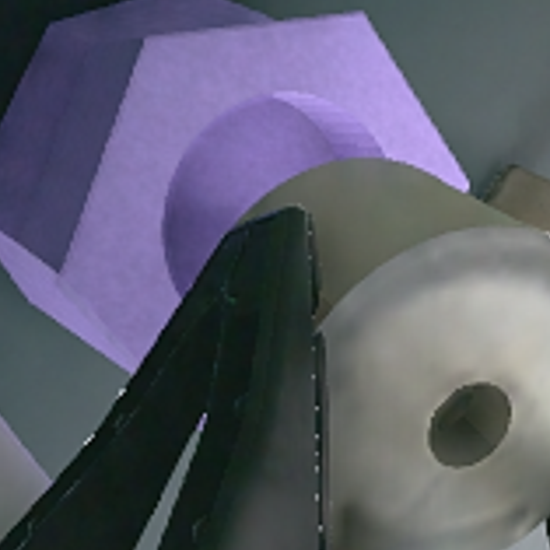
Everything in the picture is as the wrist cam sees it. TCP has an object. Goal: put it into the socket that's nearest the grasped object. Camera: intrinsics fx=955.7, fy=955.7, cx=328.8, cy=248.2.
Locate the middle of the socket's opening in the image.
[287, 224]
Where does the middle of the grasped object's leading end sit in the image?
[348, 311]
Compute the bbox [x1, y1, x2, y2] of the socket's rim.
[162, 92, 398, 352]
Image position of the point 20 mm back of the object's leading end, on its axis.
[408, 368]
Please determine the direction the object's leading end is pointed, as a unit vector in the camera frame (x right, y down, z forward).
[-0.40, -0.34, 0.85]
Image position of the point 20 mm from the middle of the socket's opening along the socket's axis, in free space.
[337, 239]
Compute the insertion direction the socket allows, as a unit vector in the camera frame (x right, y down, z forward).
[-0.48, -0.15, 0.87]
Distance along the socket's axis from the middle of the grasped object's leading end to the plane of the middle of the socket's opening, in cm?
3.85 cm
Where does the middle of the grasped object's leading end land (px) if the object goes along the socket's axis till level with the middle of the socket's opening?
[249, 269]
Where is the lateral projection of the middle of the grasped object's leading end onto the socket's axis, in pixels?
[393, 255]
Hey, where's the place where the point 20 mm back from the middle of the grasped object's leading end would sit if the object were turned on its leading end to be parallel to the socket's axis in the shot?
[419, 341]
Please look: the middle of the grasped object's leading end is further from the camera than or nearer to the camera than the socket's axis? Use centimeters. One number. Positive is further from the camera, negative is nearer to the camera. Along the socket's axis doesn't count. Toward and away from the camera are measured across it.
-0.45
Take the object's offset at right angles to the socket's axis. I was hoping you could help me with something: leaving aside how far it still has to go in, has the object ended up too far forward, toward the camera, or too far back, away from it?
forward
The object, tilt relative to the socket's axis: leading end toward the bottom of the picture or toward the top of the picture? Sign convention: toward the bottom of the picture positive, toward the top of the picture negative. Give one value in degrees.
-11
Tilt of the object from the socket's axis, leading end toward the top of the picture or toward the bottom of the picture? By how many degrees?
up, 11°
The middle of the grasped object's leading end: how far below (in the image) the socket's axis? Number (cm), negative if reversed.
1.07
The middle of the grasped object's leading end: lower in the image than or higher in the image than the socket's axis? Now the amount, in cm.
lower, 1.07 cm
